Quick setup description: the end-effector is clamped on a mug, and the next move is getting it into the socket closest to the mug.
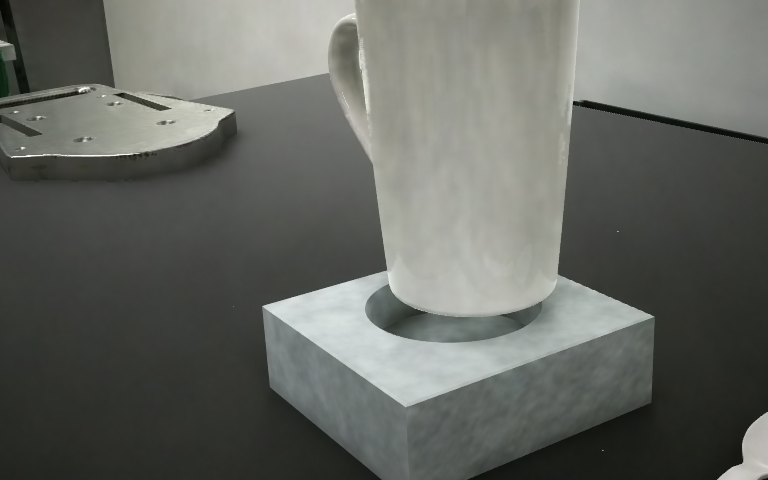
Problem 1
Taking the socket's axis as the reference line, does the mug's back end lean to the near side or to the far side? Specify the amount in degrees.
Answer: 1 degree to the near side
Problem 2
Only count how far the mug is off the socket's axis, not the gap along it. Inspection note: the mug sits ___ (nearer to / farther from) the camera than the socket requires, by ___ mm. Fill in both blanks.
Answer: Farther from, 2 mm
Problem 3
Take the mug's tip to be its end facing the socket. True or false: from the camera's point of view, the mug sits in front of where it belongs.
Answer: False
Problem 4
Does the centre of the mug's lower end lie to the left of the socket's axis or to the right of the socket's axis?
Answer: right
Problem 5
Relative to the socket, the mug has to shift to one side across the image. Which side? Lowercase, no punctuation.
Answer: left
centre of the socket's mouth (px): x=452, y=304
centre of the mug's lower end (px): x=472, y=283
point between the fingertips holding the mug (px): x=466, y=5
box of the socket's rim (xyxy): [365, 271, 542, 342]
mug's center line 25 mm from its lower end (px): x=471, y=226
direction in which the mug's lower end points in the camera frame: [0.05, 0.93, 0.36]
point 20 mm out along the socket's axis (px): x=451, y=259
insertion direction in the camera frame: [0.05, 0.94, 0.34]
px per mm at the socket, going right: 2.4
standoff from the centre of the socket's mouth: 8 mm
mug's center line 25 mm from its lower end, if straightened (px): x=471, y=226
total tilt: 1 degree
